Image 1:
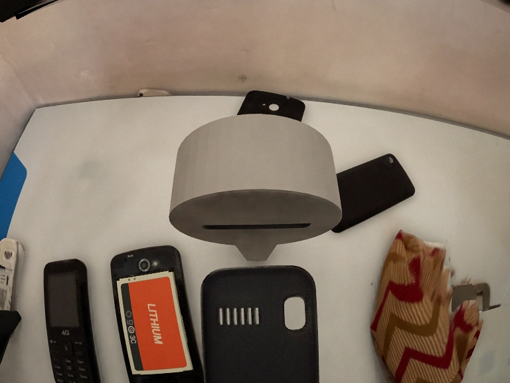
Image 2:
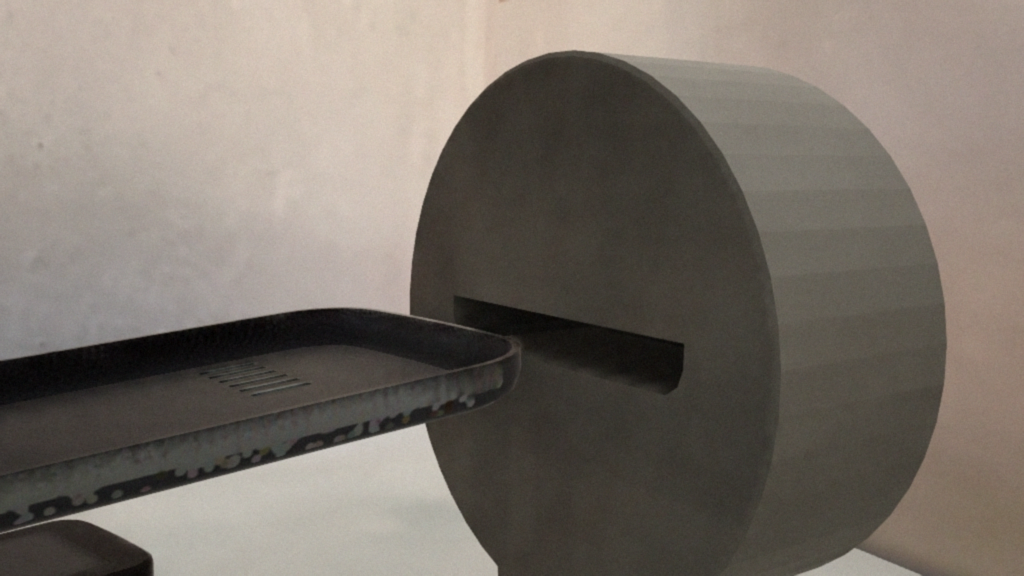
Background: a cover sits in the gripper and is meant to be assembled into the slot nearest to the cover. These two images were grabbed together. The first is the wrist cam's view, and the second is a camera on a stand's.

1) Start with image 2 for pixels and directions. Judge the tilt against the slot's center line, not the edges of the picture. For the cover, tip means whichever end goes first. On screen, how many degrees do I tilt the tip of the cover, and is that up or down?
5°, down
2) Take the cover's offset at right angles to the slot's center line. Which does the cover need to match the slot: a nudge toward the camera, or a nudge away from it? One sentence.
It needs a nudge away from the camera.
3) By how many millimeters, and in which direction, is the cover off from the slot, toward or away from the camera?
0.8 mm toward the camera
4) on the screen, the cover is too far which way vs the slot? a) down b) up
b
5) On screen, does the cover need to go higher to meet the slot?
No
